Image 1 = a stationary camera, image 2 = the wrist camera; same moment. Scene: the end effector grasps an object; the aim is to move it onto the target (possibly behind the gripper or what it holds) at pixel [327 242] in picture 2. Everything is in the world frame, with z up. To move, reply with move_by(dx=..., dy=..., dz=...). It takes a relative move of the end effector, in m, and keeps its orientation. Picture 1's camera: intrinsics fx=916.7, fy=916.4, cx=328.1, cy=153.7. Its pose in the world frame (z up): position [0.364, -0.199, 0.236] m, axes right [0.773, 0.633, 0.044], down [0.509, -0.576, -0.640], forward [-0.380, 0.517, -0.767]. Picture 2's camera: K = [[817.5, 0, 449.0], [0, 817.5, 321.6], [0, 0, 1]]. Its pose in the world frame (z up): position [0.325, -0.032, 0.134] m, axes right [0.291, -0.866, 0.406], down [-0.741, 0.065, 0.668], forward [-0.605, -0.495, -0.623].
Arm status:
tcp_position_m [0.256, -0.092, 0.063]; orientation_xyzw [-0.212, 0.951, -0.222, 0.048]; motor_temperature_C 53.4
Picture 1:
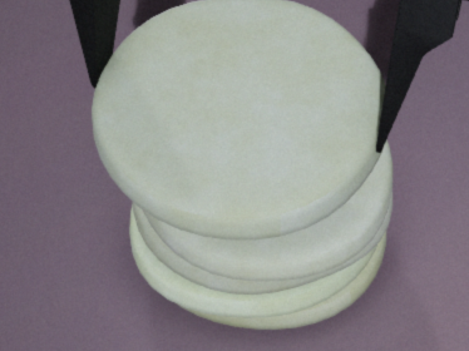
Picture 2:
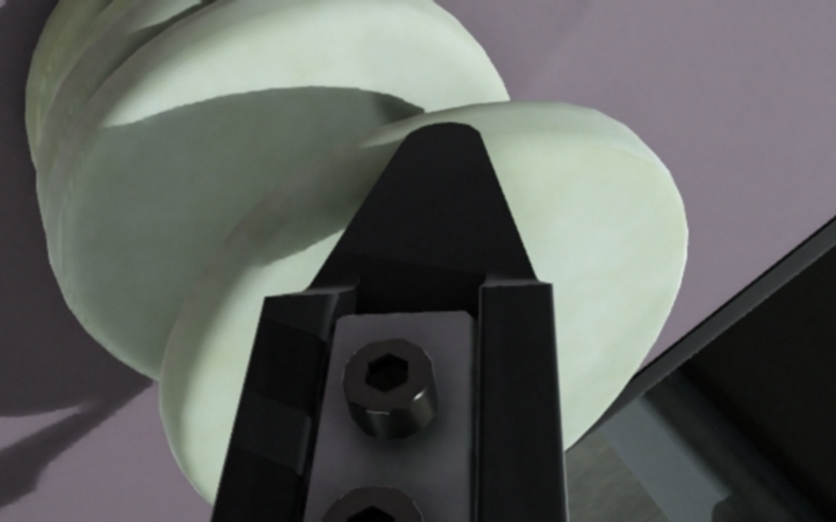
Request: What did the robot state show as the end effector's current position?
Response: [0.256, -0.092, 0.063]
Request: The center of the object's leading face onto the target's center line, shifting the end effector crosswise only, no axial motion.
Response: move_by(dx=-0.001, dy=0.009, dz=0.000)
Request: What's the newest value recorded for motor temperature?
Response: 53.4 C
